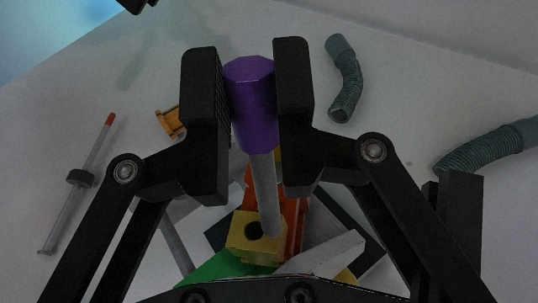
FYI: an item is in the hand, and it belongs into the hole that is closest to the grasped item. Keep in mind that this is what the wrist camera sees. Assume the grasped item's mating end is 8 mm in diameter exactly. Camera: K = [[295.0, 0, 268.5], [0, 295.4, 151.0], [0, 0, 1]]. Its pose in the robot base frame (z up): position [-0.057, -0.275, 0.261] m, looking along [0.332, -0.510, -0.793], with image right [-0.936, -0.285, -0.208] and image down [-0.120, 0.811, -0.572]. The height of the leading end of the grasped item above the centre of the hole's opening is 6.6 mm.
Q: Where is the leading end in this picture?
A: (272, 233)
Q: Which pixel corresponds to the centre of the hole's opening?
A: (254, 230)
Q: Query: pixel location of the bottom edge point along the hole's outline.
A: (253, 240)
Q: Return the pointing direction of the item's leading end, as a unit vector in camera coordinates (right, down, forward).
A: [0.09, 0.72, 0.68]
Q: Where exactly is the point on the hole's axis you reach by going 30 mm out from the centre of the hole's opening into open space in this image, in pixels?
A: (234, 201)
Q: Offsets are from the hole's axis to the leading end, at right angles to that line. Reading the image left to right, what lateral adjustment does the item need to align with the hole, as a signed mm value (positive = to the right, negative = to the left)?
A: -9.9 mm
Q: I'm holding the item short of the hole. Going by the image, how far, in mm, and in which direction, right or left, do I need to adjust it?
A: 9.9 mm, left
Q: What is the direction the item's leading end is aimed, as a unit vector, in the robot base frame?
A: [0.06, 0.21, -0.98]
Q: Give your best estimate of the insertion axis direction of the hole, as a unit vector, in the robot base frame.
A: [0.00, 0.00, -1.00]
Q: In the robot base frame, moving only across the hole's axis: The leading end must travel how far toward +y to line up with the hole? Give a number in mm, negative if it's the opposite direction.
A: -1.3
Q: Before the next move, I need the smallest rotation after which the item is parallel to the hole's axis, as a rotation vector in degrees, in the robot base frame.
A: [-12, 3, 0]
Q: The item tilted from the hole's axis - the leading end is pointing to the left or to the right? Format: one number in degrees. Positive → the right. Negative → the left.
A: -7
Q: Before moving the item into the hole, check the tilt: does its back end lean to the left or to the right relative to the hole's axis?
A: Right
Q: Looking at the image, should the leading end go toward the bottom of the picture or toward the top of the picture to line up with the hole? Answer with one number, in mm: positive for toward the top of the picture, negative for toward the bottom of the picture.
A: 4.4
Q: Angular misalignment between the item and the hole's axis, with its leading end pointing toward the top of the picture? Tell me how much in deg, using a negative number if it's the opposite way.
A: -11
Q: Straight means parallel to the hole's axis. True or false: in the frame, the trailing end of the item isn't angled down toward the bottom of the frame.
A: True
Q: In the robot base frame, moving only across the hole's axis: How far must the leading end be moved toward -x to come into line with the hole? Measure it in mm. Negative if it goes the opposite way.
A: -10.7
